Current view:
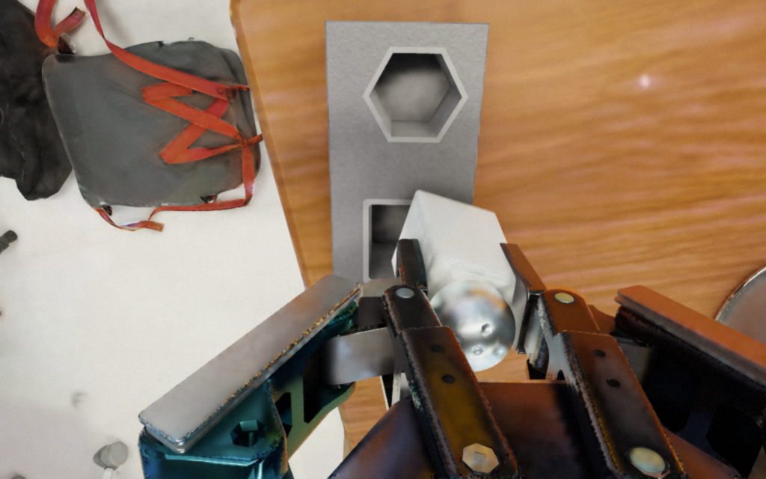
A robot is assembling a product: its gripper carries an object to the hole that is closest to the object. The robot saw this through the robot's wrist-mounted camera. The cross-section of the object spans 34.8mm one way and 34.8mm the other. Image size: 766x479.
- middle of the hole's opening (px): [409, 243]
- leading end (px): [442, 237]
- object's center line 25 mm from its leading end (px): [450, 263]
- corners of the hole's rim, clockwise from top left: [368, 204], [453, 205], [447, 280], [368, 279]
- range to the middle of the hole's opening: 20.5 cm
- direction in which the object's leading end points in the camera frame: [-0.01, -0.39, 0.92]
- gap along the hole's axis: 2.4 mm
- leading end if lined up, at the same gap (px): [409, 246]
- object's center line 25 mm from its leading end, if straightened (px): [448, 264]
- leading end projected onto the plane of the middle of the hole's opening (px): [441, 235]

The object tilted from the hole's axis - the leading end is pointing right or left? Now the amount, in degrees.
1 deg left

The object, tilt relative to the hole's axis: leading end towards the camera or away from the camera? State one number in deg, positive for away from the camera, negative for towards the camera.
1

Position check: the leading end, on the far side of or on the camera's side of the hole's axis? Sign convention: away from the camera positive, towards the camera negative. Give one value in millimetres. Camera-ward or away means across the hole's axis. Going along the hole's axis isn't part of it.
-1.5

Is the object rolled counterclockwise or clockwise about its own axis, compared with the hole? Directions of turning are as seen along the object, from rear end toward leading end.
clockwise

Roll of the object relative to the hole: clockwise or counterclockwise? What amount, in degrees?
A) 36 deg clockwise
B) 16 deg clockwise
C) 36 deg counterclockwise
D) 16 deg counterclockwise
B

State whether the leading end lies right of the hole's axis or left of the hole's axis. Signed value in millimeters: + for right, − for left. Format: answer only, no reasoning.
14.1

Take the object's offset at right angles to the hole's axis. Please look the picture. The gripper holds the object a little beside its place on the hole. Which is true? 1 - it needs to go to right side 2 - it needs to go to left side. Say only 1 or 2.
2

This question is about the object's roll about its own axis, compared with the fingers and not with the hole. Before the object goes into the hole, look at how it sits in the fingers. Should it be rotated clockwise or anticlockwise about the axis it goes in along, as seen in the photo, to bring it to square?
It should be rotated anticlockwise.

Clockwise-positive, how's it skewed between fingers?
+15°
